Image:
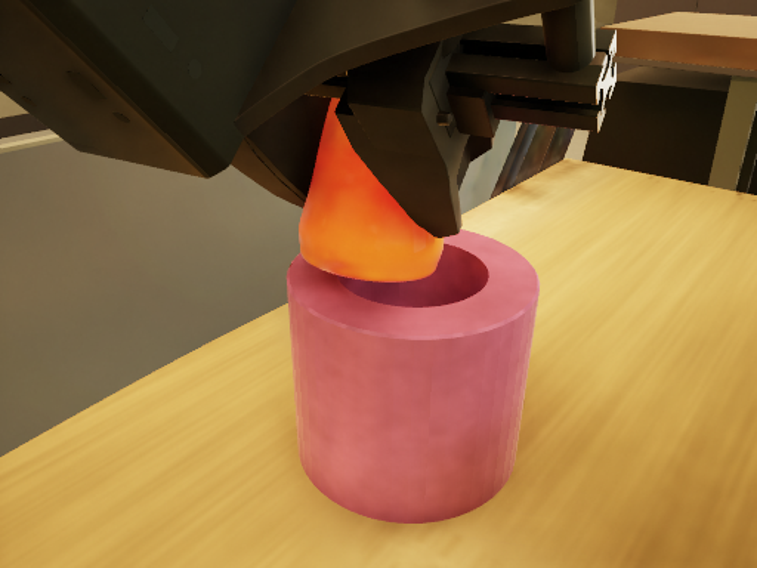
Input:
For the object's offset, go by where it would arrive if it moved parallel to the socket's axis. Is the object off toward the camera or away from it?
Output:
toward
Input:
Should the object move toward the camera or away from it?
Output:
away
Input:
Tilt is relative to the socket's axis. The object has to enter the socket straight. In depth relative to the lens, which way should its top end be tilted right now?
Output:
Toward the lens
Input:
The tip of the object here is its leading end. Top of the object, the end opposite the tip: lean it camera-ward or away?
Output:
Camera-ward
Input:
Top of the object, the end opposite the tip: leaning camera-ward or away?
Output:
Away
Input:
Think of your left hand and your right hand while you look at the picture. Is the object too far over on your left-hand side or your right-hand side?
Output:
It's too far over on the left-hand side.
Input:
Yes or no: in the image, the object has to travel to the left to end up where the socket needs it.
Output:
No
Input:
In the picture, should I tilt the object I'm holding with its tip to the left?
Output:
No
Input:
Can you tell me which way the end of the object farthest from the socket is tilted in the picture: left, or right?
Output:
Right
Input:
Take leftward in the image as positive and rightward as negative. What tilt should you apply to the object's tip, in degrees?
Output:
-6°
